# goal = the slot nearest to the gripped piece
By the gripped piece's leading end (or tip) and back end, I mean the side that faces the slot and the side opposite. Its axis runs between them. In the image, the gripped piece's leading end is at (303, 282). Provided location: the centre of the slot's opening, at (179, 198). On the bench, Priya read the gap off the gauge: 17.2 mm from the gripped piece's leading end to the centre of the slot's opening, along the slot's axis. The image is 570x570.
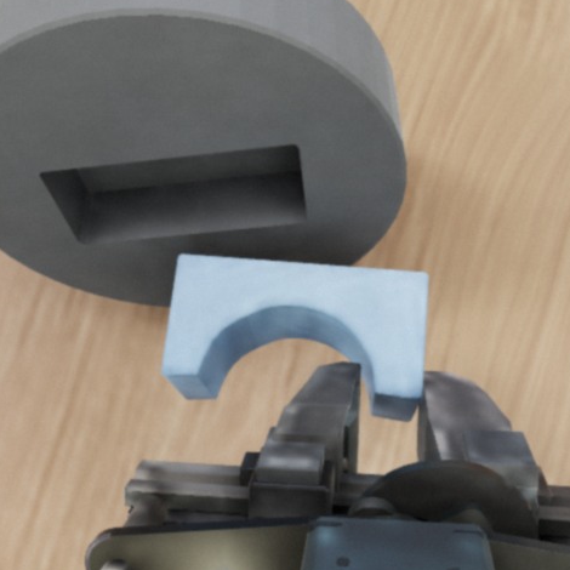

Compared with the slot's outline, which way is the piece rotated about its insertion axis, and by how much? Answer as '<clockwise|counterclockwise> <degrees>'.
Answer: clockwise 2

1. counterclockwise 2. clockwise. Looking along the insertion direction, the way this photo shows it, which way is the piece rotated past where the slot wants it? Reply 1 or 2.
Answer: 2

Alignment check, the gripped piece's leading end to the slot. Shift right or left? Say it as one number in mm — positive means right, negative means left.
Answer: -32

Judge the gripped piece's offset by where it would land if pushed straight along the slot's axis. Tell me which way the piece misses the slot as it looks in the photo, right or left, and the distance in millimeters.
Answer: Right, 32 millimeters

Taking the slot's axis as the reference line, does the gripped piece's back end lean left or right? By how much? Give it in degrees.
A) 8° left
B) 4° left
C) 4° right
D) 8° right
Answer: A

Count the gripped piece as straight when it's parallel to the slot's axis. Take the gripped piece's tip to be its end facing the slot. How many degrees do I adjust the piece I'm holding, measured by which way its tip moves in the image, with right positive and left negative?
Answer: -8°

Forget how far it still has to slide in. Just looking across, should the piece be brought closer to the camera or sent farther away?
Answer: closer

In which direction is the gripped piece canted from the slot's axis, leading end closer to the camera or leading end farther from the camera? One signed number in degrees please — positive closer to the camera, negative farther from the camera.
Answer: 12

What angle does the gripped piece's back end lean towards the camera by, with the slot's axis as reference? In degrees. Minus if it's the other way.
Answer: -12

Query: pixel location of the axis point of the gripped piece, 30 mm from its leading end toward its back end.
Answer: (288, 395)

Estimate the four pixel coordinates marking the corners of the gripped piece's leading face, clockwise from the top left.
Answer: (173, 251), (429, 271), (423, 311), (199, 292)

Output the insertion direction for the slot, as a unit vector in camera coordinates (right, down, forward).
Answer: [-0.02, -0.85, 0.53]

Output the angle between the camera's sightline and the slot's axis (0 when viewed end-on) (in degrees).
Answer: 52°

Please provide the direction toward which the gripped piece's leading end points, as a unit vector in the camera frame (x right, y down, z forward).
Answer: [0.13, -0.93, 0.36]

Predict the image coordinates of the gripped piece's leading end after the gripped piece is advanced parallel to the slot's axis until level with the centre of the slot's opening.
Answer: (301, 229)
